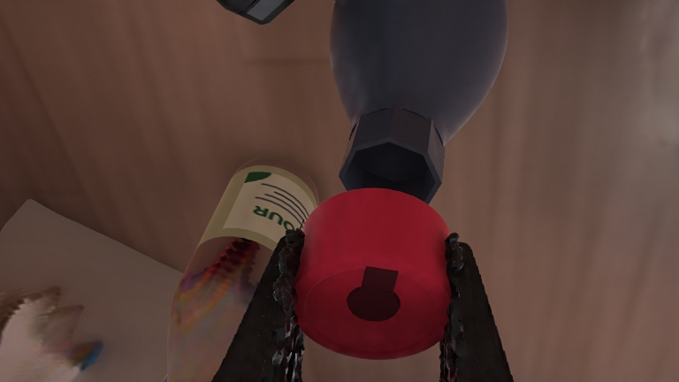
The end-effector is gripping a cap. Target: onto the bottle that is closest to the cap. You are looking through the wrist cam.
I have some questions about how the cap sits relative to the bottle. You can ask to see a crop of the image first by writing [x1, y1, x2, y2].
[260, 42, 600, 382]
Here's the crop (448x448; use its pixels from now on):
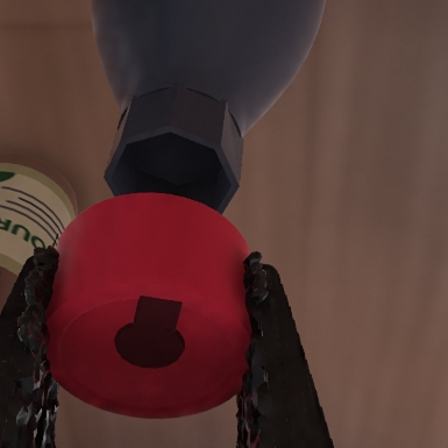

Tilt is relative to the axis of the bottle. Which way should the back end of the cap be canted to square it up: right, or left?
It should be canted left.

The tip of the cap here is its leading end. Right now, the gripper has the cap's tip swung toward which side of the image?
Left

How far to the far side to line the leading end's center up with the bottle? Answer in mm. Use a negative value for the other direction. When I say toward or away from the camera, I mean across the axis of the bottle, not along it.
7.2

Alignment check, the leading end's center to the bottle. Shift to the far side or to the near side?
far side

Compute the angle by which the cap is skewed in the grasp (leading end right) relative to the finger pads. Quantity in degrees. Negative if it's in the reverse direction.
0
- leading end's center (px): (152, 265)
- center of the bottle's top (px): (170, 181)
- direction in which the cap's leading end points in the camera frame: [0.10, -0.66, 0.75]

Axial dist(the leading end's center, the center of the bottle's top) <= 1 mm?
no
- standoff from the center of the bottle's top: 30.7 mm
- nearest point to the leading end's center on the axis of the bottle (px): (148, 295)
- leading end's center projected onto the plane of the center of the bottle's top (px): (175, 152)
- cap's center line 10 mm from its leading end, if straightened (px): (144, 311)
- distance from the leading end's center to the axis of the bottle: 7.2 mm
